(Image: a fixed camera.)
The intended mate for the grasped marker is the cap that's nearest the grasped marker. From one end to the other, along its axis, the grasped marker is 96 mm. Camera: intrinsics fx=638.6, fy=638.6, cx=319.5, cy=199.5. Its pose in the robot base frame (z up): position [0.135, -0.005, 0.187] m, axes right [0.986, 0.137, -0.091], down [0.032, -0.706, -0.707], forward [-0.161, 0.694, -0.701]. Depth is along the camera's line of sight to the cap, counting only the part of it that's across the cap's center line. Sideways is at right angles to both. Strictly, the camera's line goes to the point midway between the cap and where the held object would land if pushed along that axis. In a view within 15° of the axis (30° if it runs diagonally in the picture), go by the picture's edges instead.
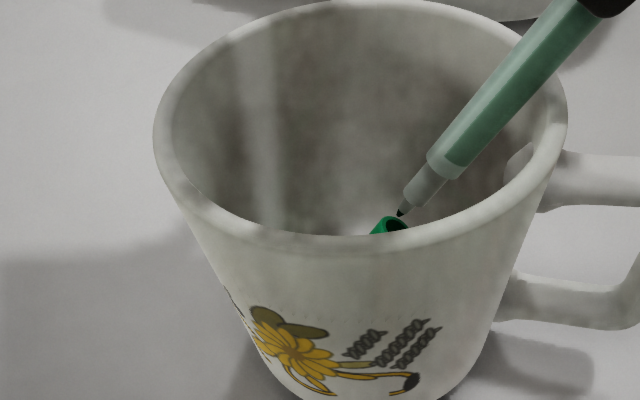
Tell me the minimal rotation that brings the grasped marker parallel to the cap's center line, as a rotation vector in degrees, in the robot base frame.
[-1, 0, 1]

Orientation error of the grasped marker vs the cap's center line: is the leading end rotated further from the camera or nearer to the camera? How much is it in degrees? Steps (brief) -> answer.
If it were straight, the grasped marker would be seen about 55° from end-on
It's seen about 53° from end-on
Its tail end leans 55 - 53 = 2° nearer to the camera, so its leading end points further from the camera
=> 2° further

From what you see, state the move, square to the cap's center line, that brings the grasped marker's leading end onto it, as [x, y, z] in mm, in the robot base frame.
[1.1, -2.9, -0.4]

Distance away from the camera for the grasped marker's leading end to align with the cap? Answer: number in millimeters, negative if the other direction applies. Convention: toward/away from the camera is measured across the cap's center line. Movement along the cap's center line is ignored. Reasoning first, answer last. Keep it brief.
Leading end at [397, 216], cap at [396, 229]
Gap along the axis ≈ 2.1 mm
Pushed straight in, it lands at [393, 220]
Its miss has a component of 4.4 px further from the camera
Scale that way ≈ 2.17 px/mm
Offset = 4.4 / 2.17 = 2.0 mm
=> -2.0

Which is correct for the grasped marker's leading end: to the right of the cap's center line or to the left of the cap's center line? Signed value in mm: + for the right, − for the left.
-2.3
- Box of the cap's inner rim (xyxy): [385, 219, 408, 240]
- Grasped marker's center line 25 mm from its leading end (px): [450, 155]
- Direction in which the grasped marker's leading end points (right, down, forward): [-0.45, 0.62, 0.64]
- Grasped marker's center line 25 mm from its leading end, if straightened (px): [451, 153]
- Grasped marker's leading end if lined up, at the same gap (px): [401, 225]
